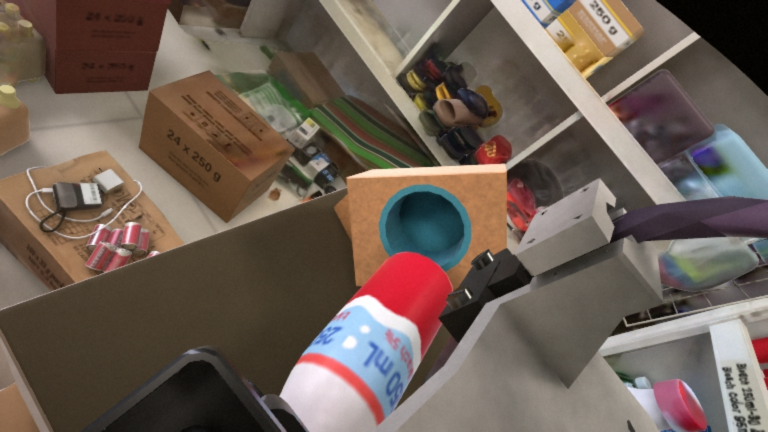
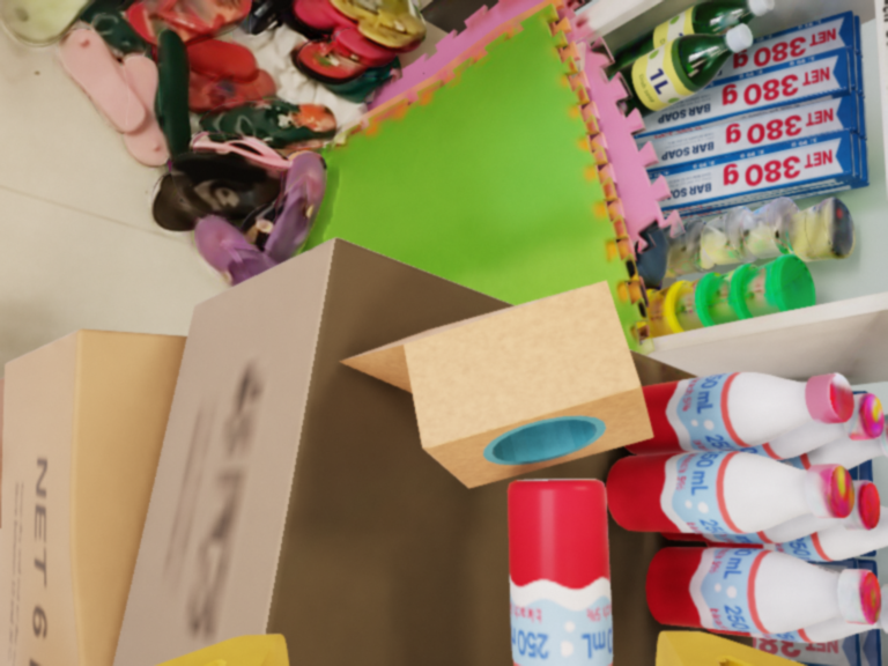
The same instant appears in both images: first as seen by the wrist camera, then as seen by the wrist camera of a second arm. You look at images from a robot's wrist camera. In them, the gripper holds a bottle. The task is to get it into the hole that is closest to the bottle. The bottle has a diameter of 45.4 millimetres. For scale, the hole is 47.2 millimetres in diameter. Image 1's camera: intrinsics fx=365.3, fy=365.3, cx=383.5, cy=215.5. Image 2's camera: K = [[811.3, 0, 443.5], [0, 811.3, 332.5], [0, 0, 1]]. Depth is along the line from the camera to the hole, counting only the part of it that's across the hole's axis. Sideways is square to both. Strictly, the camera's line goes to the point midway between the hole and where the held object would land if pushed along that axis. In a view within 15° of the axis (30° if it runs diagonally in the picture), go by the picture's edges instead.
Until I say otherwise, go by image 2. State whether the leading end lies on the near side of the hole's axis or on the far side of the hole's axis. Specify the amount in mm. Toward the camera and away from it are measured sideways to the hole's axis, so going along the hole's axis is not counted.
29 mm to the far side
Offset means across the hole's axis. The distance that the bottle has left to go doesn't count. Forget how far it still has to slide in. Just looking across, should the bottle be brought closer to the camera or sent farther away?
closer
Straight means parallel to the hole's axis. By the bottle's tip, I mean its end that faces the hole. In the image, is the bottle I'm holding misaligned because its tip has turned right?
Yes
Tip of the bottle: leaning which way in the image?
Right
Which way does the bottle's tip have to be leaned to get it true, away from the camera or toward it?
Away
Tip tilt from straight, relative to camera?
16.9° toward the camera.
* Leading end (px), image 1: (418,282)
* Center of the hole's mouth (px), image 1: (423,230)
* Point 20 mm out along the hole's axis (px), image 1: (416,240)
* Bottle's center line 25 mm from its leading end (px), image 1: (399,309)
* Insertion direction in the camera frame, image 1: [0.29, -0.22, 0.93]
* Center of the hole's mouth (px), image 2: (544,441)
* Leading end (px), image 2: (556,479)
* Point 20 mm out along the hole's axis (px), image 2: (555,484)
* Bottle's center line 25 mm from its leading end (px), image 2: (557,534)
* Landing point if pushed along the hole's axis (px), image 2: (551,460)
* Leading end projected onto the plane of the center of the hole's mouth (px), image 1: (421,276)
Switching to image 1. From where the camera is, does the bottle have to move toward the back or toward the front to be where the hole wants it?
front
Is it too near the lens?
No
